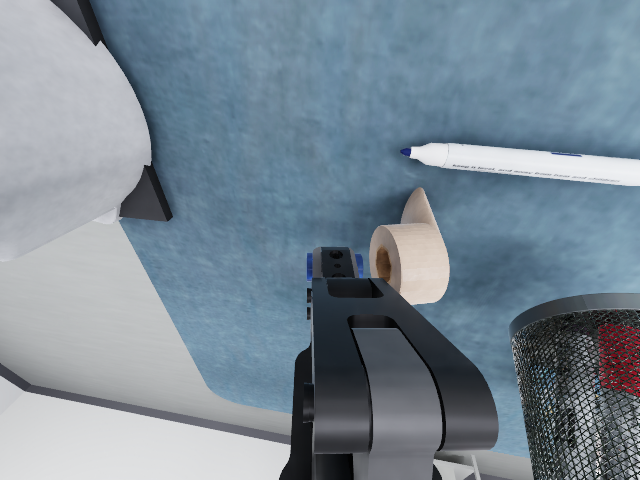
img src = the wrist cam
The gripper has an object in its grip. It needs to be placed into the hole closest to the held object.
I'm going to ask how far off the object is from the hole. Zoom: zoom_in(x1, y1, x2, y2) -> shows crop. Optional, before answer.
zoom_in(290, 170, 430, 310)
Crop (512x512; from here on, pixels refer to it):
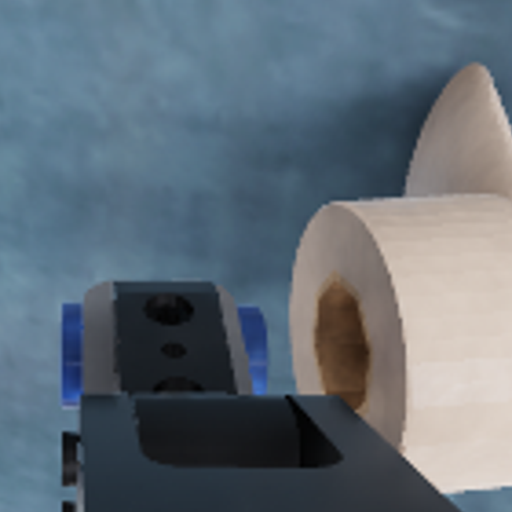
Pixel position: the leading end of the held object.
(258, 354)
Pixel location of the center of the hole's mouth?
(339, 349)
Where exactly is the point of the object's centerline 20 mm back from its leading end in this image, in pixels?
(132, 354)
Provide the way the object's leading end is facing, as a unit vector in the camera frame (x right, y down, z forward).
[1.00, 0.00, 0.05]
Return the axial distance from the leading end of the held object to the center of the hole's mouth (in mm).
12 mm
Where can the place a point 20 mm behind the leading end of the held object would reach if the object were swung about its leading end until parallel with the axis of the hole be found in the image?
(133, 364)
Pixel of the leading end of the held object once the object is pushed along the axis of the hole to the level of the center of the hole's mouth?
(330, 349)
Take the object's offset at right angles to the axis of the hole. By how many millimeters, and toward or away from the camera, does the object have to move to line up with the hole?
4 mm toward the camera.
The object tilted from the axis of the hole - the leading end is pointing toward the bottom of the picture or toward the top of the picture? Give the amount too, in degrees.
down, 4°
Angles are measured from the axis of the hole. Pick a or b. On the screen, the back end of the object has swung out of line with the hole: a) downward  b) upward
b
